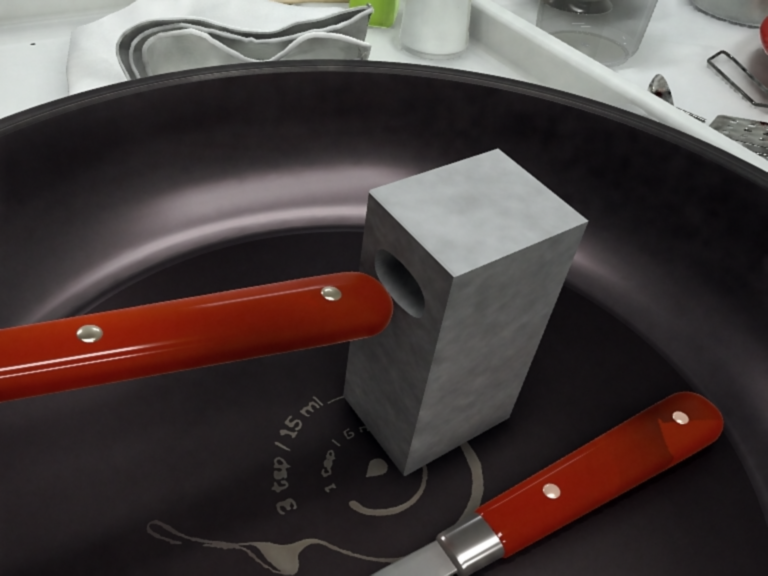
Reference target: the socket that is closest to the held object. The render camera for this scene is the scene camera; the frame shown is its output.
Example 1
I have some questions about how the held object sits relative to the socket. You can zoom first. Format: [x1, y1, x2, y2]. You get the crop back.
[110, 110, 460, 460]
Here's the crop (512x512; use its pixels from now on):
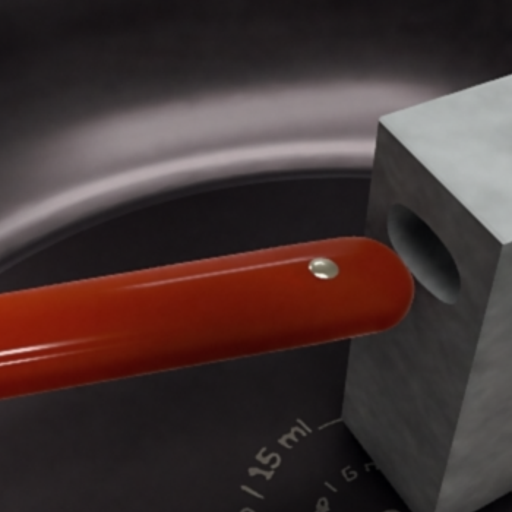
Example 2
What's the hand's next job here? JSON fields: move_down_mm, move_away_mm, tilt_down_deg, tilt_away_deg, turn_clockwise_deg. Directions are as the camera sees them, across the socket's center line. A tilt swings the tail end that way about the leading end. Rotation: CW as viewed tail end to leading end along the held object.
{"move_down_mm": -2.3, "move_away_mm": -3.1, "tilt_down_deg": 10, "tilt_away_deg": 2, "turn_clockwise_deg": 0}
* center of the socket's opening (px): [422, 253]
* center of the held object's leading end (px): [406, 275]
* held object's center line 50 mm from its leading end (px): [97, 335]
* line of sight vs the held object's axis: 60.6°
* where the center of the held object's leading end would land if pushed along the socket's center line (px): [419, 269]
